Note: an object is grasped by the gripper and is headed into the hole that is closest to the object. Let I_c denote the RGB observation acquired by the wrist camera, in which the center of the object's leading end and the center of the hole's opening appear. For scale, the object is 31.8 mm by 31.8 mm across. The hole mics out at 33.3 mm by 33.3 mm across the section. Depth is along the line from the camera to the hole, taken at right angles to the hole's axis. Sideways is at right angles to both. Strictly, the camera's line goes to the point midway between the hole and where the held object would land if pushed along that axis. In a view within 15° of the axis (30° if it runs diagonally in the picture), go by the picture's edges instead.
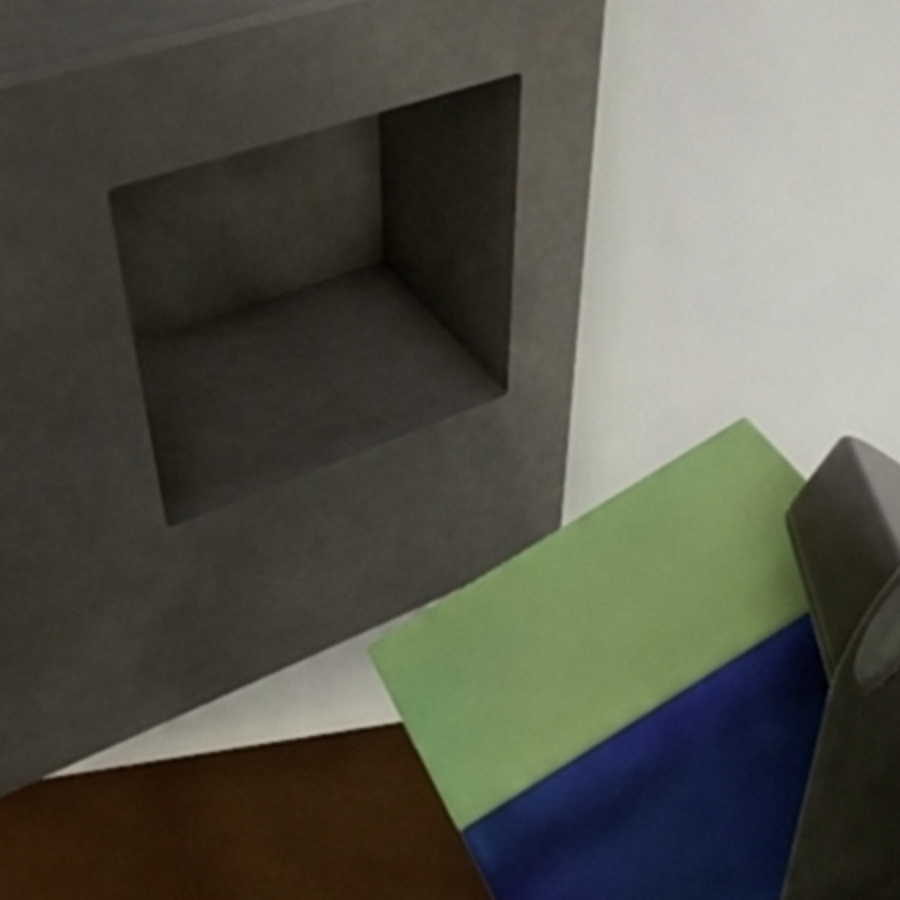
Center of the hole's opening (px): (338, 308)
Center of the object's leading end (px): (630, 662)
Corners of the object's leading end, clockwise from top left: (362, 645), (744, 412), (847, 676), (531, 877)
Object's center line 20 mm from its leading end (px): (750, 834)
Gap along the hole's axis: 3.37 cm
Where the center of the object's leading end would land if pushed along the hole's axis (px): (408, 408)
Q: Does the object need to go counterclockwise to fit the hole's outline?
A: No
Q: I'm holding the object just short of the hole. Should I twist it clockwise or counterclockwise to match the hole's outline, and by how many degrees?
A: Clockwise, 20 degrees.
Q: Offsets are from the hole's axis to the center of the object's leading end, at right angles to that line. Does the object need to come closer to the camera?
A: Yes.
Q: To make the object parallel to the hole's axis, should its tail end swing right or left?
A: Right
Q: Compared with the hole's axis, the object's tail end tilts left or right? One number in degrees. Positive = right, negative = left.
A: -4
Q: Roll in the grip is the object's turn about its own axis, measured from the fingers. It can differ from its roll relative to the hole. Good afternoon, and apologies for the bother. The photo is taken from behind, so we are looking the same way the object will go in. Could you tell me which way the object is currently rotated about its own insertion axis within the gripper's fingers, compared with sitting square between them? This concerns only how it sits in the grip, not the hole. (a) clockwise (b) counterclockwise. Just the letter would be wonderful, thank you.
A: a
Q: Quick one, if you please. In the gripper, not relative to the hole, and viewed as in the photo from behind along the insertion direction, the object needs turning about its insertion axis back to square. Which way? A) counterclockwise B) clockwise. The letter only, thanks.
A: A
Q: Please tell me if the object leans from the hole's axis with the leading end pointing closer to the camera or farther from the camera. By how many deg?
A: Farther, 16 degrees
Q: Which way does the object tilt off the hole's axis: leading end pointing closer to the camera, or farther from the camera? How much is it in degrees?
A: Farther, 16 degrees
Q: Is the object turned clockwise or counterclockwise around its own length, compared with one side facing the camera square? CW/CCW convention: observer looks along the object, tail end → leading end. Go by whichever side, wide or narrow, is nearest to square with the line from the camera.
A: Clockwise
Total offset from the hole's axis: 1.49 cm
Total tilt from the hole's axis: 16 degrees
